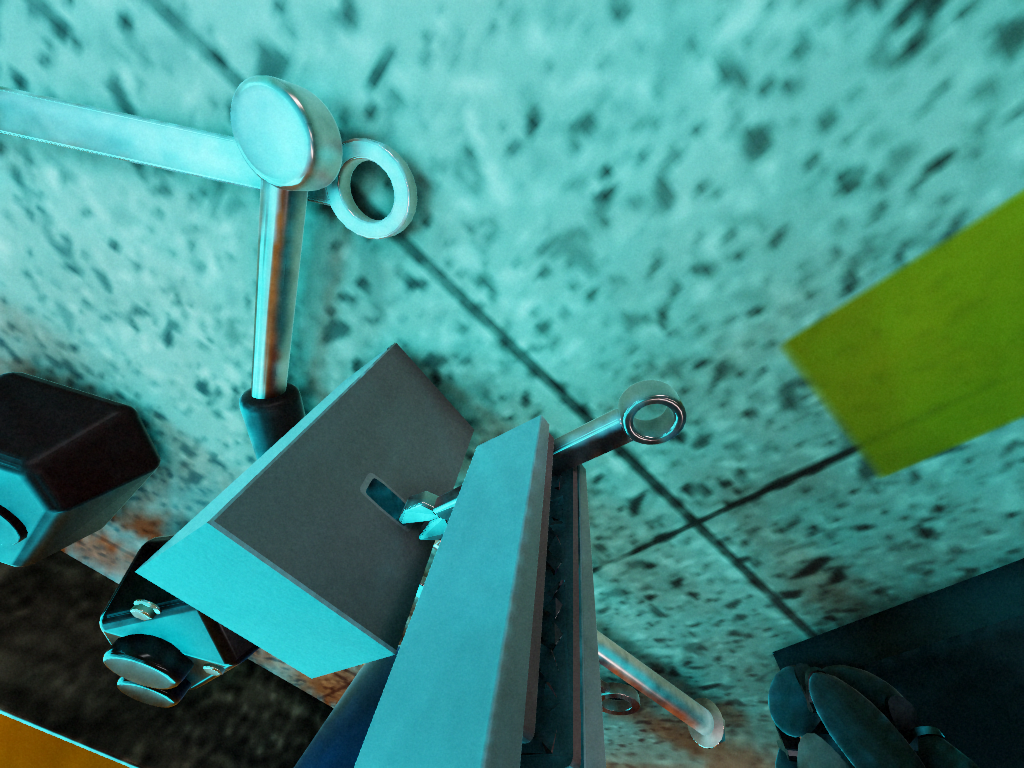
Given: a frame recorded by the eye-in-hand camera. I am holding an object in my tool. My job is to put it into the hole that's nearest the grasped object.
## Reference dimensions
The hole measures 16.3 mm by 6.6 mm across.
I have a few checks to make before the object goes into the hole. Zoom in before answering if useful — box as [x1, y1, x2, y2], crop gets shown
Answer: [320, 450, 490, 620]
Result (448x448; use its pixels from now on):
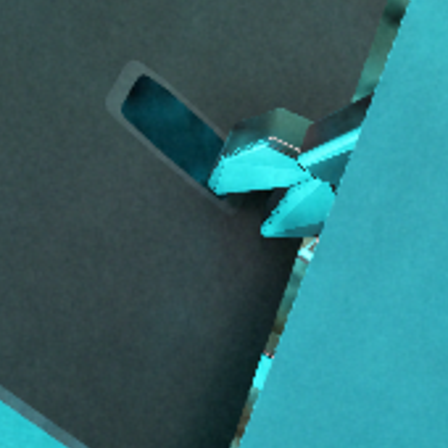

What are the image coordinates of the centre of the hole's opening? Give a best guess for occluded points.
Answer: (184, 137)

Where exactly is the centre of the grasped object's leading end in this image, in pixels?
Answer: (242, 196)

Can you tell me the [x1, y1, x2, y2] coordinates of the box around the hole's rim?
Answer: [123, 77, 240, 198]

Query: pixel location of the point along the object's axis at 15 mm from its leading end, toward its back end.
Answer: (342, 149)

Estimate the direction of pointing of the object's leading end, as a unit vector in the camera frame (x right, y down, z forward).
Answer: [-0.80, 0.47, 0.37]

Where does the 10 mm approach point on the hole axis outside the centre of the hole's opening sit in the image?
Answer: (248, 103)

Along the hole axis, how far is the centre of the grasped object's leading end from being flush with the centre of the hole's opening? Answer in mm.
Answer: 1 mm

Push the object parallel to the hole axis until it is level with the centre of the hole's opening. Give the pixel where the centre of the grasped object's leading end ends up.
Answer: (234, 200)

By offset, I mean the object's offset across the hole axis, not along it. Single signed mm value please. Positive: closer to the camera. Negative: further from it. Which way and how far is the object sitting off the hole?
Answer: -3

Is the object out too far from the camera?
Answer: Yes

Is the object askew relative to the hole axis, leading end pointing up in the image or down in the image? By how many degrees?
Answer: 0°

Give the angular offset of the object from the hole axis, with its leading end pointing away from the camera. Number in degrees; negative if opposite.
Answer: 0

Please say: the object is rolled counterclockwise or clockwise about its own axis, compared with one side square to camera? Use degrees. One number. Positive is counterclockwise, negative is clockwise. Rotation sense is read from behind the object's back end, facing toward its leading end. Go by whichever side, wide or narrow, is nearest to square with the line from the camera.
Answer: 36

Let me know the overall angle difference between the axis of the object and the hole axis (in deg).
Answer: 0°
